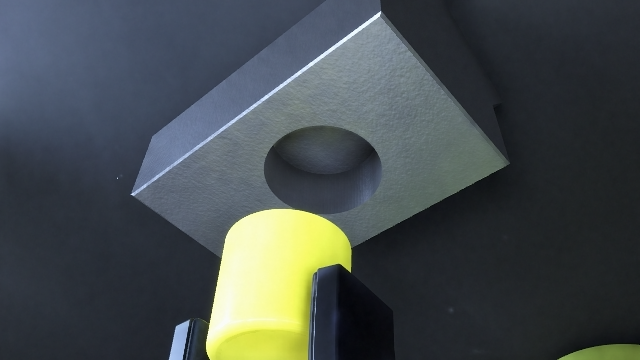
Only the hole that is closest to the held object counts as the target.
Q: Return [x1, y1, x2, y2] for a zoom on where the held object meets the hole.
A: [100, 20, 420, 340]
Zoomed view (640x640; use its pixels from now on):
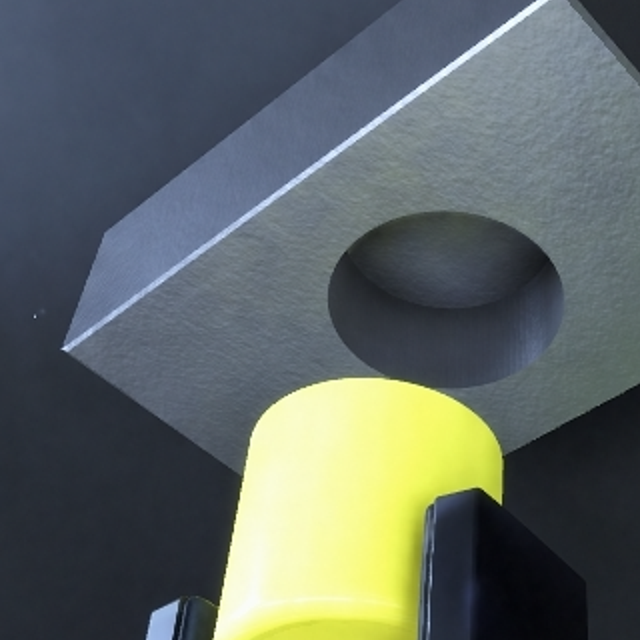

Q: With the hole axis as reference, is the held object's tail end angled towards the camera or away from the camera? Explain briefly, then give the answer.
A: If it were straight, the held object would be seen about 49° from end-on
It's seen about 53° from end-on
Its tail end leans 53 - 49 = 4° away from the camera, so its leading end points towards the camera
So: away

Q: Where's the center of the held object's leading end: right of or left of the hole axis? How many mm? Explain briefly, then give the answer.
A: Leading end at [376, 460], hole at [445, 305]
Gap along the axis ≈ 26.6 mm
Pushed straight in, it lands at [389, 314]
Its miss has a component of 55.4 px left
Scale that way ≈ 7.29 px/mm
Offset = 55.4 / 7.29 = 7.6 mm
So: 7.6 mm left

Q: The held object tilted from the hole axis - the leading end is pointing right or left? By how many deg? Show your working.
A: Leading end at [376, 460]
20 mm back along its center line: [361, 604]
If it were straight, that would be at [364, 598]
The difference has a component of 2.3 px left
At about 9.08 px/mm, that's 2.3 / 9.08 = 0.3 mm
Its tail end leans asin(0.3 / 20) = 1° that way, so its leading end points right
So: 1° right

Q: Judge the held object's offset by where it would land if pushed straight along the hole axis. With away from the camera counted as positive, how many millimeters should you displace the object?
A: -2.4 mm

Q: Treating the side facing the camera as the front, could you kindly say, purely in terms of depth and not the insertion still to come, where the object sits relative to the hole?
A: Behind it
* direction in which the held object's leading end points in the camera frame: [0.05, -0.72, 0.69]
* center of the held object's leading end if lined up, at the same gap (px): [439, 451]
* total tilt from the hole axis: 4°
